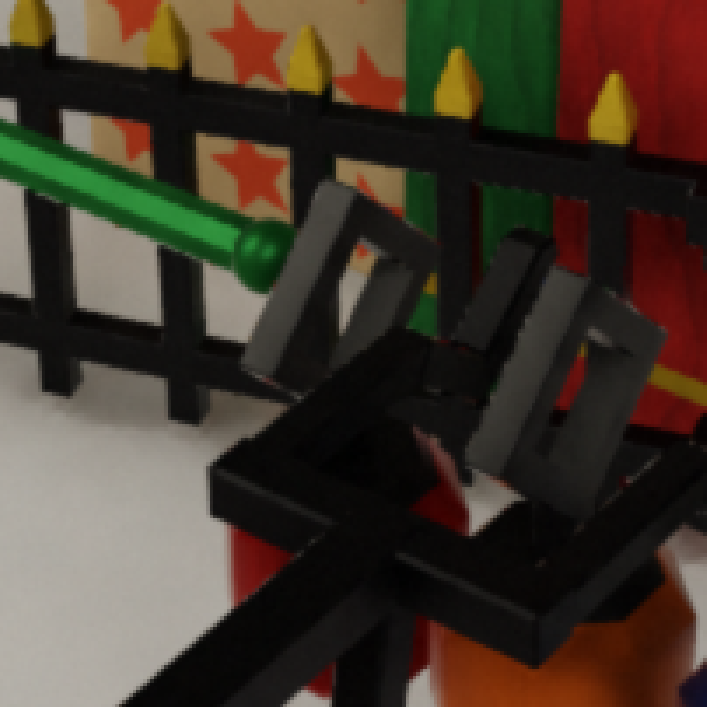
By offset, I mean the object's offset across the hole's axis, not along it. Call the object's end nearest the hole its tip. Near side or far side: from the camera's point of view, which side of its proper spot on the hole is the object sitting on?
Far side
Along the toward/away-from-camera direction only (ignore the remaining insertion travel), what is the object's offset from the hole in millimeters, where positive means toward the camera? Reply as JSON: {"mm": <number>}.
{"mm": -4}
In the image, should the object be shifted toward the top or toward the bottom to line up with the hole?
Toward the bottom
